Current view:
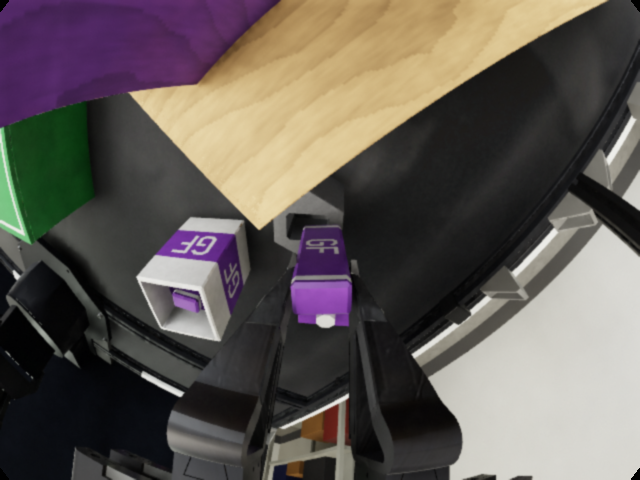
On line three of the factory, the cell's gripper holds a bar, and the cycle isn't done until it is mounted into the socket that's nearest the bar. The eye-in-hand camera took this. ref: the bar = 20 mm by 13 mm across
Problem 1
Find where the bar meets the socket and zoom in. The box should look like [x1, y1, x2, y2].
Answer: [220, 160, 420, 360]
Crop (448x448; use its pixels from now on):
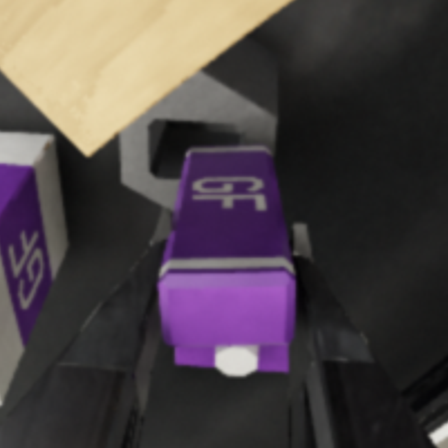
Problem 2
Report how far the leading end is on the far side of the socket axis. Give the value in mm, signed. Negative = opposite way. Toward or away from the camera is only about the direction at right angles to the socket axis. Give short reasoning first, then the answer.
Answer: Leading end at [229, 169], socket at [195, 152]
Gap along the axis ≈ 8.2 mm
Pushed straight in, it lands at [231, 152]
Its miss has a component of 6.2 px towards the camera
Scale that way ≈ 3.41 px/mm
Offset = 6.2 / 3.41 = 1.8 mm
So: -1.8
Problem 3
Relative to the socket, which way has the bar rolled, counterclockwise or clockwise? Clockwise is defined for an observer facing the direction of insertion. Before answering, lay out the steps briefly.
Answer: Across its leading end, its midline runs from [188, 169] to [270, 168]
Matched to the socket, that would run from [188, 166] to [270, 171]
So it's rolled about 5° counterclockwise
So: counterclockwise
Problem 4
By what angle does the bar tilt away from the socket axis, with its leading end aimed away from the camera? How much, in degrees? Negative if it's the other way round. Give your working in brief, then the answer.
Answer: Leading end at [229, 169]
50 mm back along its center line: [228, 270]
If it were straight, that would be at [210, 315]
The difference has a component of 43.5 px towards the camera
At about 4.27 px/mm, that's 43.5 / 4.27 = 10.2 mm
Its back end leans asin(10.2 / 50) = 12° that way, so its leading end points away from the camera
So: 12
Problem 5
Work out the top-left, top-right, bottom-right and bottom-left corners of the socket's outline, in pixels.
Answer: [147, 118], [246, 125], [241, 184], [149, 177]
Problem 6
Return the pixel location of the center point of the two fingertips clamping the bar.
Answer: [227, 275]
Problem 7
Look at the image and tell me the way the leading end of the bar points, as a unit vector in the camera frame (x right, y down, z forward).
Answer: [0.01, -0.35, 0.94]
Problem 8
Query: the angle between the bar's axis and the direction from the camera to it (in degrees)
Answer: 20
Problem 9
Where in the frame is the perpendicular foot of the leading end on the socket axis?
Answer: [192, 168]
